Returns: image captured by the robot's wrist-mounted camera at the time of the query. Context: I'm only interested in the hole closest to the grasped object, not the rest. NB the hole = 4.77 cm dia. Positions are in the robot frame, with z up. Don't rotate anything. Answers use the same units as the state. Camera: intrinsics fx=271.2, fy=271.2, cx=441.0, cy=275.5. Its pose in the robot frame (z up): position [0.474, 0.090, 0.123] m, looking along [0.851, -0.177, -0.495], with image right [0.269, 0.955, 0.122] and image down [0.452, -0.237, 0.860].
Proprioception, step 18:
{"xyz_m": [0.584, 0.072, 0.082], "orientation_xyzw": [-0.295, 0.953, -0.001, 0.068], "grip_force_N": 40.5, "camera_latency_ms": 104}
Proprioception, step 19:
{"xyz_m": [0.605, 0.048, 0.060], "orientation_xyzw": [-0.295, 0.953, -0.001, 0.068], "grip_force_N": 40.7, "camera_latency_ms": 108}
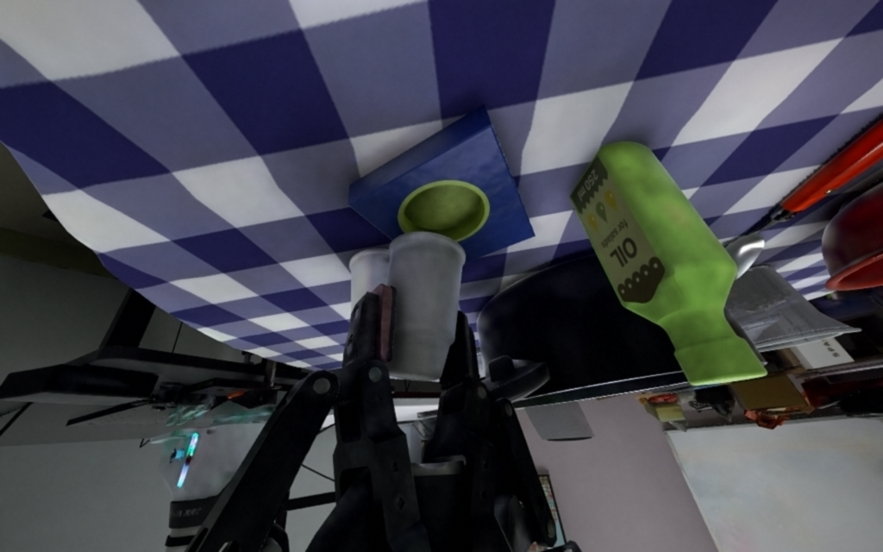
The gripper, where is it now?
[0.605, 0.048, 0.060]
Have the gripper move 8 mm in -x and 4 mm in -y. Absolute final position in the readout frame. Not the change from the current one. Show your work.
Now at [0.605, 0.048, 0.060]
Move by [-0.008, -0.004, 0.000]
x: 0.605 - 0.008 = 0.597
y: 0.048 - 0.004 = 0.044
z: 0.060 + 0.000 = 0.060
=> [0.597, 0.044, 0.060]
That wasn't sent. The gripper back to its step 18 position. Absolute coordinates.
[0.584, 0.072, 0.082]
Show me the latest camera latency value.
108 ms
